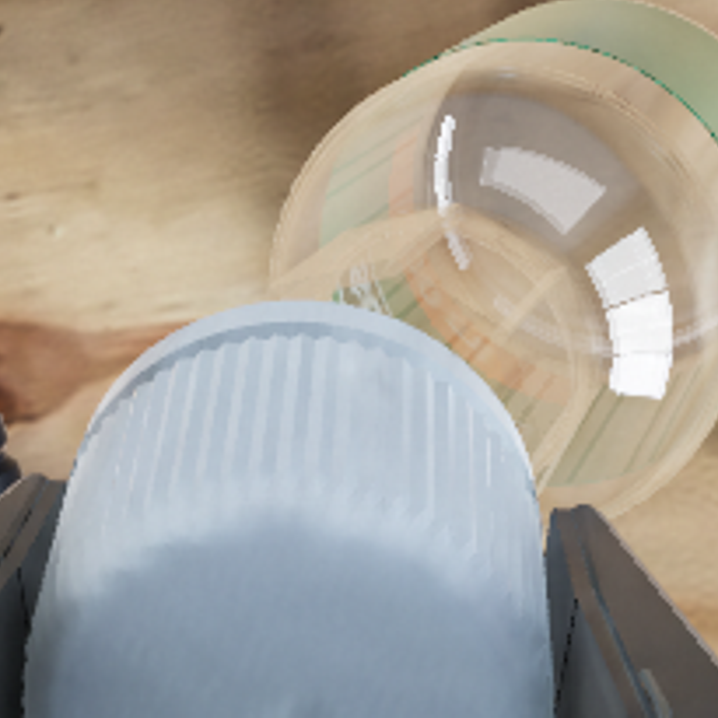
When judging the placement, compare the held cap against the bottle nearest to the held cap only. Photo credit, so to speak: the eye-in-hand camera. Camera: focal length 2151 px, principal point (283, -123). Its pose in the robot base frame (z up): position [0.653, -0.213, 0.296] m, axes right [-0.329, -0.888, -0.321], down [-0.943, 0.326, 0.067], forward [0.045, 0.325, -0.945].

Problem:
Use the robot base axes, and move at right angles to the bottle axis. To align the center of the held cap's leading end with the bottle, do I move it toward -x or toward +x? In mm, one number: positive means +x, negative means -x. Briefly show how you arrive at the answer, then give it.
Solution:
Move to the right ≈ 0.1 mm, along [-0.35, -0.94, 0.00]
Move toward the bottom of the picture ≈ -0.4 mm, along [-0.94, 0.35, 0.00]
x: 0.1 × -0.35 + -0.4 × -0.94 = 0.3 mm
Answer: +0.3
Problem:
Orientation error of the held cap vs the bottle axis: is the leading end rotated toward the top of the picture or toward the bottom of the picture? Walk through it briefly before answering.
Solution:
Leading end at (303, 512)
20 mm back along its center line: (286, 695)
If it were straight, that would be at (198, 629)
The difference has a component of 62.1 px toward the bottom of the picture
At about 16.39 px/mm, that's 62.1 / 16.39 = 3.8 mm
Its back end leans asin(3.8 / 20) = 11° that way, so its leading end points toward the top of the picture
Answer: up
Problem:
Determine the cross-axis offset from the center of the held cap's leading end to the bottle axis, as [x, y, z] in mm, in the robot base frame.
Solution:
[0.4, -0.2, 0.0]
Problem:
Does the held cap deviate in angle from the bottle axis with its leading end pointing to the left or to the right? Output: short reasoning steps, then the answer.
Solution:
Leading end at (303, 512)
20 mm back along its center line: (286, 695)
If it were straight, that would be at (198, 629)
The difference has a component of 83.6 px to the right
At about 16.05 px/mm, that's 83.6 / 16.05 = 5.2 mm
Its back end leans asin(5.2 / 20) = 15° that way, so its leading end points to the left
Answer: left
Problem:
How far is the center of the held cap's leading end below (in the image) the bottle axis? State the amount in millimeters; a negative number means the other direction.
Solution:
+0.4
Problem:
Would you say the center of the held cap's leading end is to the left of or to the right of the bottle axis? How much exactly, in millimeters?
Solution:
0.1 mm left
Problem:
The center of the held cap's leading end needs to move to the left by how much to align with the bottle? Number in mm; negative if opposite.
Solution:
-0.1
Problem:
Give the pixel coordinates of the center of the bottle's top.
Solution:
(373, 430)
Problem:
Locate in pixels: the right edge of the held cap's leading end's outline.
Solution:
(537, 506)
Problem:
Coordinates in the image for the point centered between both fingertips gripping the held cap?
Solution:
(304, 470)
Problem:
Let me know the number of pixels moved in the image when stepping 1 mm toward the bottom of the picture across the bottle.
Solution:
13.0
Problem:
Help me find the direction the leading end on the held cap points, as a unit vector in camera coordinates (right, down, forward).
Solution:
[0.06, -0.26, 0.96]
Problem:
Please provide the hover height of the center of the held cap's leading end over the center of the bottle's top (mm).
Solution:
16.6
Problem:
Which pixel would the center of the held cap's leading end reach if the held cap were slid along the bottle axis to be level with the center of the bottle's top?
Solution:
(371, 436)
